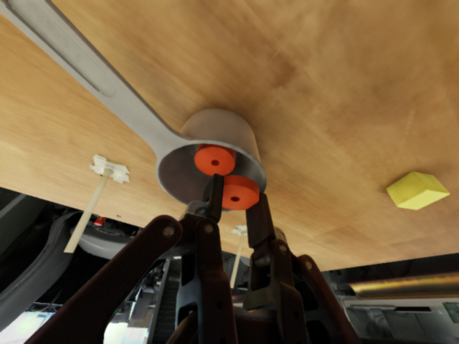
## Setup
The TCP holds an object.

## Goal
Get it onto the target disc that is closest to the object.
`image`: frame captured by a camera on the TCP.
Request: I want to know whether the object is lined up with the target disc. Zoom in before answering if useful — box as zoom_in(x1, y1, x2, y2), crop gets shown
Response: zoom_in(140, 110, 280, 250)
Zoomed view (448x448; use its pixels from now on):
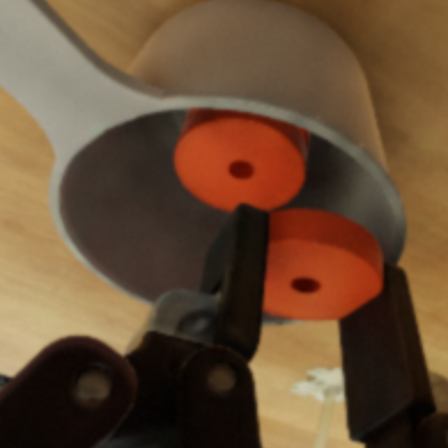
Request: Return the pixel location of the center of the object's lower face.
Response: [307, 252]
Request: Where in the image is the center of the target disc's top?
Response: [239, 171]
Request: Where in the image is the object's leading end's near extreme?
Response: [316, 206]
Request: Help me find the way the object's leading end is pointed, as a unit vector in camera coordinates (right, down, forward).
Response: [0.10, -0.76, 0.64]
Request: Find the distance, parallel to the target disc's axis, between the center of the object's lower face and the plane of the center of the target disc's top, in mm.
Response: 24.9 mm
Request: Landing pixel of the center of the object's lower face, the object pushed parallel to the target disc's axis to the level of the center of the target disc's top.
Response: [309, 183]
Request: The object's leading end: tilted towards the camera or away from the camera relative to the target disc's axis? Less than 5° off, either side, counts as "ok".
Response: ok
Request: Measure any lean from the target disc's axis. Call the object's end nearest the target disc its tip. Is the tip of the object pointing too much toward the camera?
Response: Yes
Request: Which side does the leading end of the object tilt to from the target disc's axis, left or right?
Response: Right
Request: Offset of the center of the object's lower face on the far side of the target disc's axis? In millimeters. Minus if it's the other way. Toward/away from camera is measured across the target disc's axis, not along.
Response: 1.7
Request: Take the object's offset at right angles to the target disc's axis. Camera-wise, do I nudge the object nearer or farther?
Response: nearer
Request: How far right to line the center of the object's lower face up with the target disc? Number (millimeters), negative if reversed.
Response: -20.2
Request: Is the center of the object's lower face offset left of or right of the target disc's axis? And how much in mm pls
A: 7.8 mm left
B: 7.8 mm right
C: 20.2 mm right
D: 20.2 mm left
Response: C
